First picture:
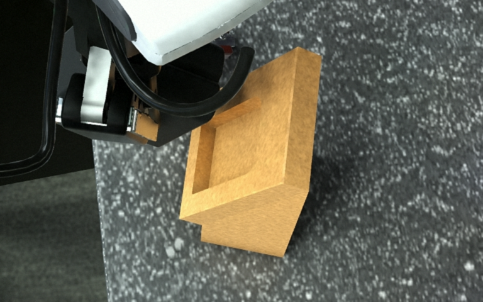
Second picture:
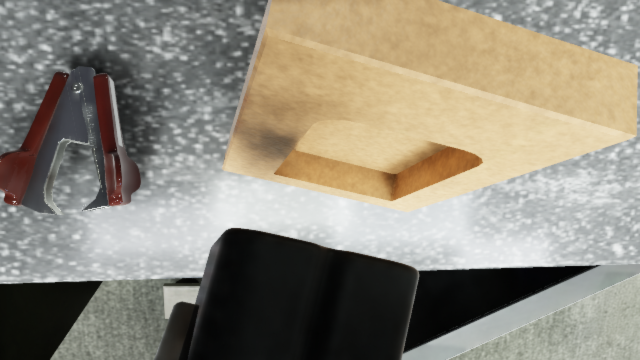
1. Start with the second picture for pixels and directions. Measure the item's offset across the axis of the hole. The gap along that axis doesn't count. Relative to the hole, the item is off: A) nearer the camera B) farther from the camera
A
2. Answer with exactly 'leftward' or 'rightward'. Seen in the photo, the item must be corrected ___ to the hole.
rightward
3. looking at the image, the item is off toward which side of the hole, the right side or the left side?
the left side
